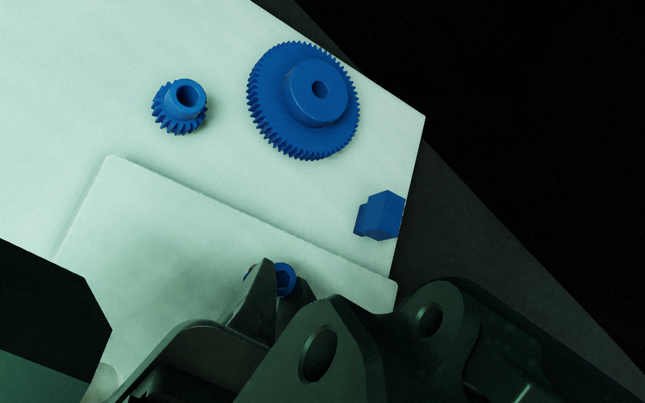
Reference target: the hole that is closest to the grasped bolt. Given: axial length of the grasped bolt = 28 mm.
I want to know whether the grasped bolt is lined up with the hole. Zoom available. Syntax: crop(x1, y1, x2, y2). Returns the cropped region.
crop(200, 220, 300, 320)
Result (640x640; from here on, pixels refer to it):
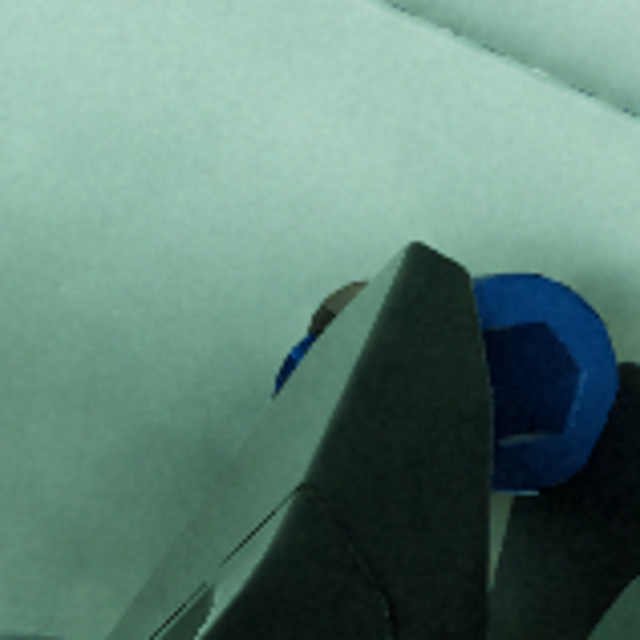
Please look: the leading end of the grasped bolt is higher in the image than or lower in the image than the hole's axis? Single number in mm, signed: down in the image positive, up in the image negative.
2
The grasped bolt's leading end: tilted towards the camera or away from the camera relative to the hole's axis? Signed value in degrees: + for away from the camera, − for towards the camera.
-1
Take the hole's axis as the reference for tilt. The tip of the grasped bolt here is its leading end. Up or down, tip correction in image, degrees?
Down 2°
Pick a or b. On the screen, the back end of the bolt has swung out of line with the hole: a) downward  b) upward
a
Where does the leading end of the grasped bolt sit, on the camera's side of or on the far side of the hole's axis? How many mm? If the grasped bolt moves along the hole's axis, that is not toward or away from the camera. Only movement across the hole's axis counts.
Camera's side, 5 mm
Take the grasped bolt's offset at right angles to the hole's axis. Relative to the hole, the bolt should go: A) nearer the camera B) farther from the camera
B
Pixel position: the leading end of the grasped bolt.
(329, 391)
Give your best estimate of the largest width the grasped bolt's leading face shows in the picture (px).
126 px
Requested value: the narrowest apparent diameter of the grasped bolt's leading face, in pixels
115 px
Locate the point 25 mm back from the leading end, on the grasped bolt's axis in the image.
(499, 383)
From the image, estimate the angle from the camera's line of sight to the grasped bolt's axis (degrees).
23 degrees
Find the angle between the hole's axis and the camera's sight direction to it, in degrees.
23 degrees
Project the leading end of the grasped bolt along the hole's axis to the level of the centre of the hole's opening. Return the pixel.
(300, 395)
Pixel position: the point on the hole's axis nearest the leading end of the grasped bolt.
(400, 343)
